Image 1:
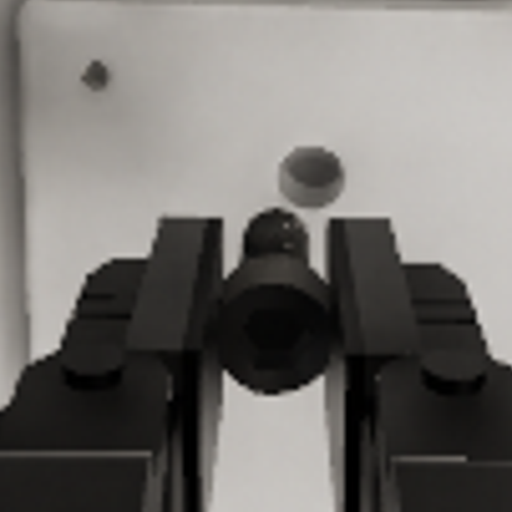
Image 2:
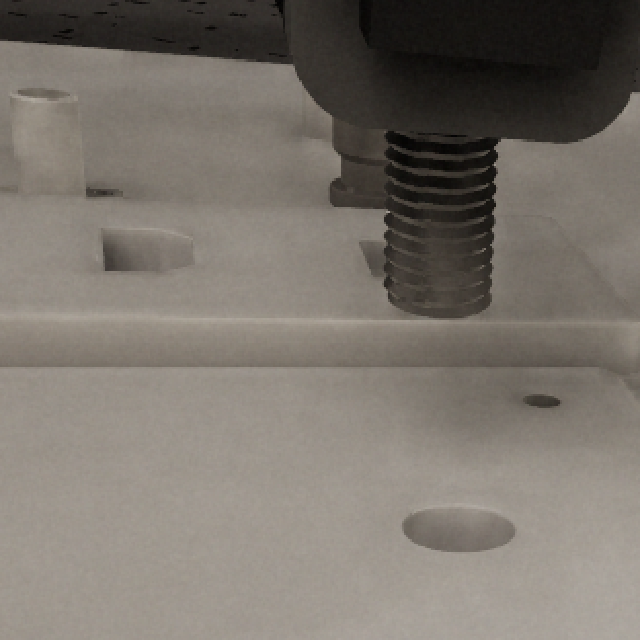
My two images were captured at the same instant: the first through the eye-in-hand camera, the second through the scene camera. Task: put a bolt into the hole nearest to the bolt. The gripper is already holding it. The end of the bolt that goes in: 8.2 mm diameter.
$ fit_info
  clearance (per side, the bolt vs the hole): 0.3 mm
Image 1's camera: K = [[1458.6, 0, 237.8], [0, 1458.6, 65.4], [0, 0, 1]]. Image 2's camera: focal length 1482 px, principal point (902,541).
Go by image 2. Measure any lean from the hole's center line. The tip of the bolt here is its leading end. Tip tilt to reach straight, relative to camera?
5° toward the camera.
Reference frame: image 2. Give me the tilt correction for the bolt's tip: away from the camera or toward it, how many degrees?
Toward the camera, 5°
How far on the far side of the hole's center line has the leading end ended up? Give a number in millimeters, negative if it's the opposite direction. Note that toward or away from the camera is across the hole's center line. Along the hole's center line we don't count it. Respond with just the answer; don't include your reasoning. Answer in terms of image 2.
+3
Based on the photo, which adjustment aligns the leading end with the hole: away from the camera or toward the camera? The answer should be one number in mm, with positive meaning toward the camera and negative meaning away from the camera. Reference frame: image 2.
+3
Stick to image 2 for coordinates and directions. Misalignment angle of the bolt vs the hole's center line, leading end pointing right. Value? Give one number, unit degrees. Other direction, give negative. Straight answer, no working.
-1
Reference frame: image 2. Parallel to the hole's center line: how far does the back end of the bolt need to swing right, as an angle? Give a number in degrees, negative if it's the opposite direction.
-1
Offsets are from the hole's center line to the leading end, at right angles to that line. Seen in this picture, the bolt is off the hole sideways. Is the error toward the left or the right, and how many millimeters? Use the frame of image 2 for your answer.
Toward the left, 2 mm
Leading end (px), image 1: (275,239)
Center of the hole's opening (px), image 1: (310,178)
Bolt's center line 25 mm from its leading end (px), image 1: (274,326)
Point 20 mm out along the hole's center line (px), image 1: (298,231)
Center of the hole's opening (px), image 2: (459,526)
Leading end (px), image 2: (437,297)
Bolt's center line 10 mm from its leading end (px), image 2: (441,174)
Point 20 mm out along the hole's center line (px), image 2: (466,295)
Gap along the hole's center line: 19 mm
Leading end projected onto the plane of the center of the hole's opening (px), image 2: (433,513)
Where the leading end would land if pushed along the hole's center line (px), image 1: (289,189)
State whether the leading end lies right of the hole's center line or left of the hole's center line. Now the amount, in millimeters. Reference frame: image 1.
Left, 2 mm
